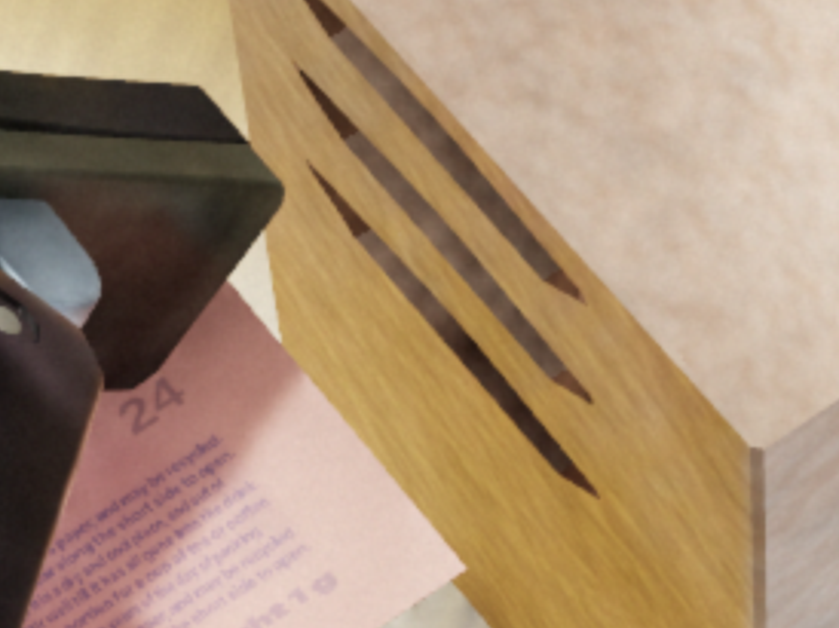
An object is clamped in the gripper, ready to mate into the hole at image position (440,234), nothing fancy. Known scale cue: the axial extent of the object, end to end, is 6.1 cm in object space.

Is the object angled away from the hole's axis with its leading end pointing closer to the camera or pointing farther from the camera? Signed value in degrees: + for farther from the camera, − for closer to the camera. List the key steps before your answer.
Leading end at (331, 402)
20 mm back along its center line: (111, 550)
If it were straight, that would be at (110, 544)
The difference has a component of 4.2 px farther from the camera
At about 2.69 px/mm, that's 4.2 / 2.69 = 1.6 mm
Its rear end leans asin(1.6 / 20) = 5° that way, so its leading end points closer to the camera
So: -5
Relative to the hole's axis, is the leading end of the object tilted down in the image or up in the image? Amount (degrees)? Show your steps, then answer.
Leading end at (331, 402)
20 mm back along its center line: (111, 550)
If it were straight, that would be at (110, 544)
The difference has a component of 6.0 px down in the image
At about 13.5 px/mm, that's 6.0 / 13.5 = 0.4 mm
Its rear end leans asin(0.4 / 20) = 1° that way, so its leading end points up in the image
So: 1° up
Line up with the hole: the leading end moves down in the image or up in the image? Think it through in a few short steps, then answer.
Leading end at (331, 402), hole at (440, 234)
Gap along the axis ≈ 14.4 mm
Pushed straight in, it lands at (486, 301)
Its miss has a component of 82.0 px down in the image
Scale that way ≈ 13.28 px/mm
Offset = 82.0 / 13.28 = 6.2 mm
So: up
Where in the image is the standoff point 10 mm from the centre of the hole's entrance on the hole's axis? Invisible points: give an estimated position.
(332, 303)
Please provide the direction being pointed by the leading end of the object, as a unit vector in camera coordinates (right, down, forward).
[0.82, -0.55, 0.14]
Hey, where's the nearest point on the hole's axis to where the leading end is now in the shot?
(284, 333)
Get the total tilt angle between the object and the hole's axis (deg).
5
